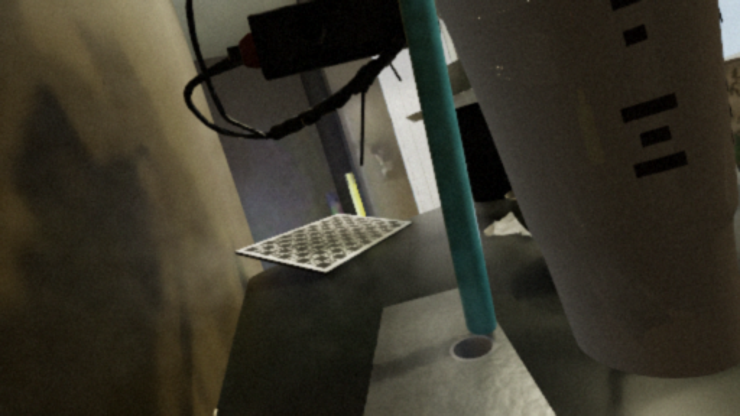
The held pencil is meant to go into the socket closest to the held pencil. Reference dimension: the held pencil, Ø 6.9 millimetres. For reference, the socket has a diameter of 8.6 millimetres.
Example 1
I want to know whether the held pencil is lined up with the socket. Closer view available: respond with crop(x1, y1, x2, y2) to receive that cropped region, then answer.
crop(400, 190, 590, 380)
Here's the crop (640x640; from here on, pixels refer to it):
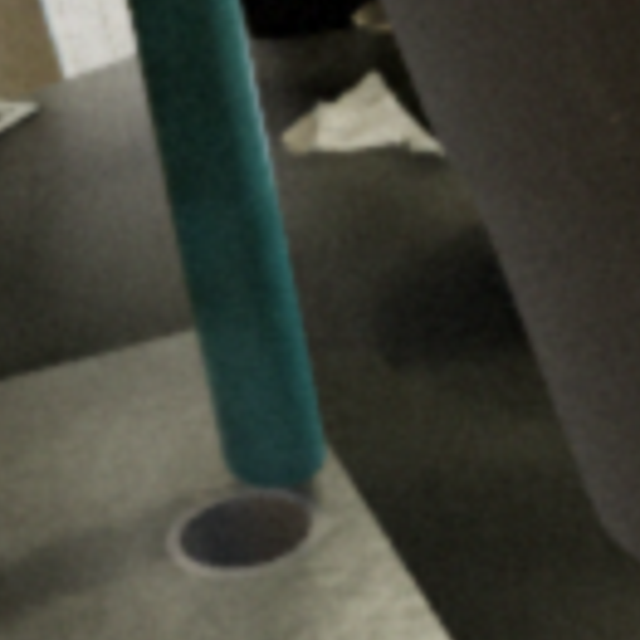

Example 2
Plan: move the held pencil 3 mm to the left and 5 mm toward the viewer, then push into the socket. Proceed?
No. Swing the held pencil's top 5 degrees to the left and 4 degrees away from the viewer, pivoting on its leading end. Then make that move, and slide it straight in.
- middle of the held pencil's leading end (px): [276, 468]
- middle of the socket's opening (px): [244, 530]
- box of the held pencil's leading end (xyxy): [224, 442, 329, 496]
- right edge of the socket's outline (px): [310, 517]
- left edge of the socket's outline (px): [179, 543]
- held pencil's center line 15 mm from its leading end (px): [235, 264]
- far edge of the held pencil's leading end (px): [267, 442]
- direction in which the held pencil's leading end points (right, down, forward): [0.23, 0.96, 0.14]
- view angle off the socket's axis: 61 degrees
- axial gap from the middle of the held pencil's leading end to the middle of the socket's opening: 1 mm
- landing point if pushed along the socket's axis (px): [281, 486]
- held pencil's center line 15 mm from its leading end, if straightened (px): [214, 263]
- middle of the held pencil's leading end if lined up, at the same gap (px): [238, 511]
